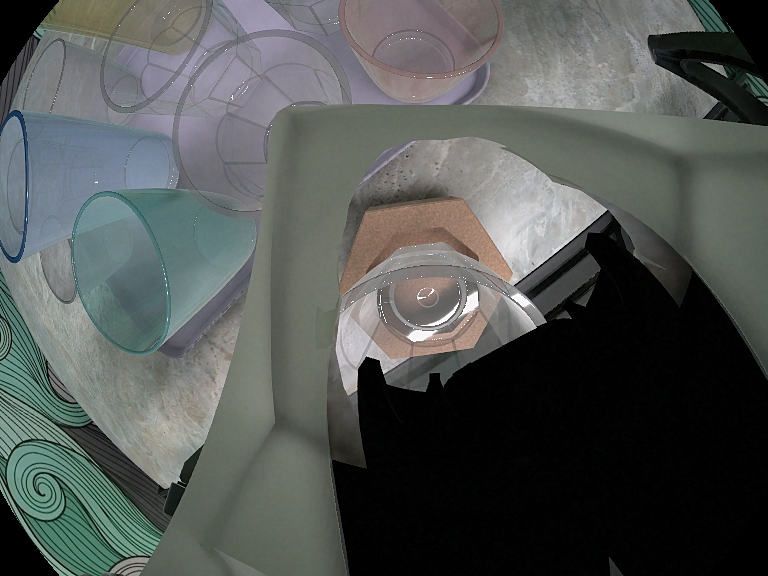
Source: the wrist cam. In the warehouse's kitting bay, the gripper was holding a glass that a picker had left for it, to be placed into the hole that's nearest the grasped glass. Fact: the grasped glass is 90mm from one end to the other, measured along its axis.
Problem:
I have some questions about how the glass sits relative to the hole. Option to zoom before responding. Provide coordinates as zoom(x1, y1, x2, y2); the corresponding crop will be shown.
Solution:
zoom(310, 190, 540, 420)
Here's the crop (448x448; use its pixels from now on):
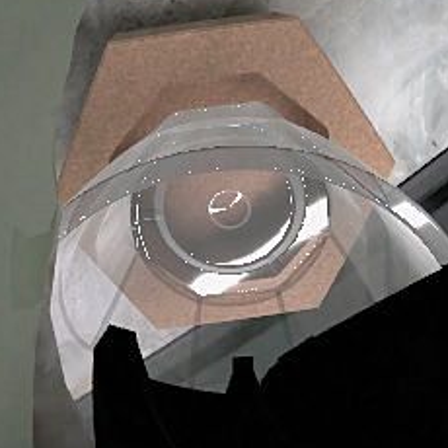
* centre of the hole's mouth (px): (224, 186)
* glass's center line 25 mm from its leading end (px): (231, 238)
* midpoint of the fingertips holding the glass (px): (235, 311)
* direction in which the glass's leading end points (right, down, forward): [0.11, -0.32, 0.94]
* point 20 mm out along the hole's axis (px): (232, 210)
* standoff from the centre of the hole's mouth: 6.4 mm
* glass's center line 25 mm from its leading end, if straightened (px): (239, 239)
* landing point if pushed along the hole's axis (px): (227, 197)
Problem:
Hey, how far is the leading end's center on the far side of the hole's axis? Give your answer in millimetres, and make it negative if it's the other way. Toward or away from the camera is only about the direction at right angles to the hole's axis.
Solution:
3.7
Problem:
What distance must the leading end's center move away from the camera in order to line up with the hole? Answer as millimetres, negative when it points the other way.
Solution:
-3.7
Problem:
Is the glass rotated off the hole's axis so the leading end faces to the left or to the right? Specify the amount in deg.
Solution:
right, 4°
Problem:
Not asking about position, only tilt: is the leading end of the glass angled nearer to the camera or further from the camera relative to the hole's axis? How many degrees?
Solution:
further, 2°
